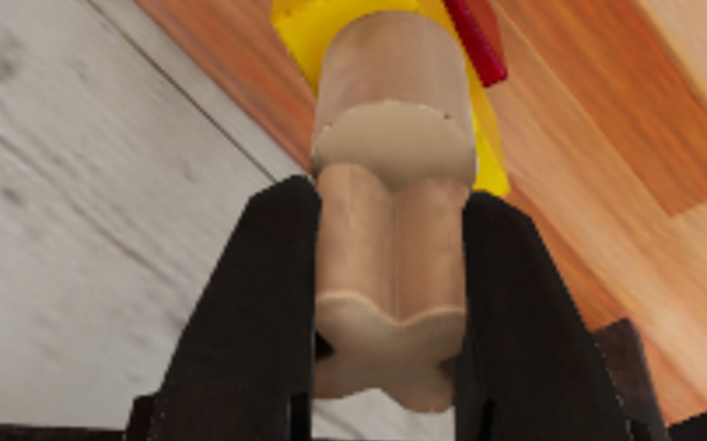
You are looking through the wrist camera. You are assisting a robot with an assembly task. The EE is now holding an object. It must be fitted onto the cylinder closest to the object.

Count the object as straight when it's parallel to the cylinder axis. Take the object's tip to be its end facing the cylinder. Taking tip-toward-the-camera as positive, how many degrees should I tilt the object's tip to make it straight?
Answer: -5 degrees
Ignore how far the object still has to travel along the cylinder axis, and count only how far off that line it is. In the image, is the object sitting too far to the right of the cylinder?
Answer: No
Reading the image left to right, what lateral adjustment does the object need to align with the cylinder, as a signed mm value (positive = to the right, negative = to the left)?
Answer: +1.5 mm
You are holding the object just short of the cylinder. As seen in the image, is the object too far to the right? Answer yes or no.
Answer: No
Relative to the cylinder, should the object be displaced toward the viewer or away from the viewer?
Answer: Toward the viewer
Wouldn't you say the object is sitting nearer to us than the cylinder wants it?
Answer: No
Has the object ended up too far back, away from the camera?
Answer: Yes
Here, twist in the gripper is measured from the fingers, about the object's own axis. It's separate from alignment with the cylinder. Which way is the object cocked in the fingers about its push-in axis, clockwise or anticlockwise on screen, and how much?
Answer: clockwise, 8°
